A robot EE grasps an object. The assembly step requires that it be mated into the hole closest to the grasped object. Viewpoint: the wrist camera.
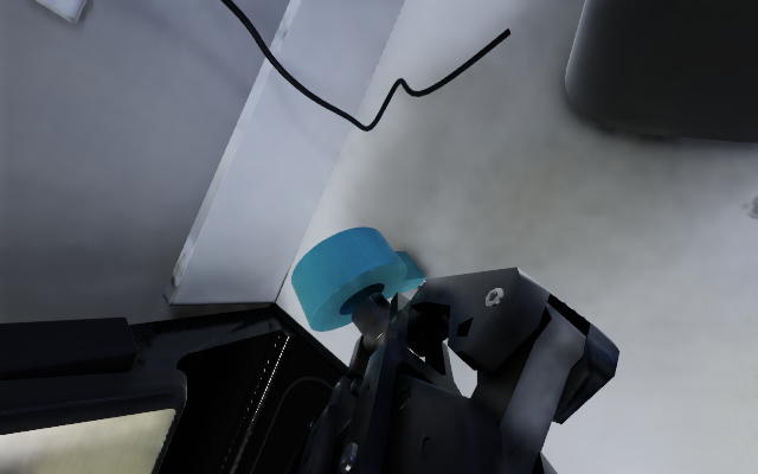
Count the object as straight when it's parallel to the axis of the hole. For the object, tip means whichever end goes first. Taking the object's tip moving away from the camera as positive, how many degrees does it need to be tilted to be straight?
-4.5°
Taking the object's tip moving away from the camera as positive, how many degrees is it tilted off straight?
4.5°
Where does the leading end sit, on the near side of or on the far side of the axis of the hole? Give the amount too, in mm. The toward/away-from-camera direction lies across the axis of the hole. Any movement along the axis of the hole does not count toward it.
Unclear from this view: probably between 8.0 mm to the near side and 3.0 mm to the far side. A closer look or another angle would help.
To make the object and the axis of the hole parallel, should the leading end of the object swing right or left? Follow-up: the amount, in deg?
8.2° right
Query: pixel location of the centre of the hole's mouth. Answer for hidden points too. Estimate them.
[362, 299]
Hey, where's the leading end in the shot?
[366, 306]
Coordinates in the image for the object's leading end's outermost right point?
[381, 293]
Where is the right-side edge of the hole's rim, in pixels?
[384, 285]
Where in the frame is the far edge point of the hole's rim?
[366, 306]
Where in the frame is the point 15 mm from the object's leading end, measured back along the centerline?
[380, 323]
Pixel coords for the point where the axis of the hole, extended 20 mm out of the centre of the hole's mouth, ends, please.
[378, 325]
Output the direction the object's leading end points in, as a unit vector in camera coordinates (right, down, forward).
[-0.63, -0.58, 0.51]
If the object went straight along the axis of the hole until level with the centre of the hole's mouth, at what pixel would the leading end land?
[362, 299]
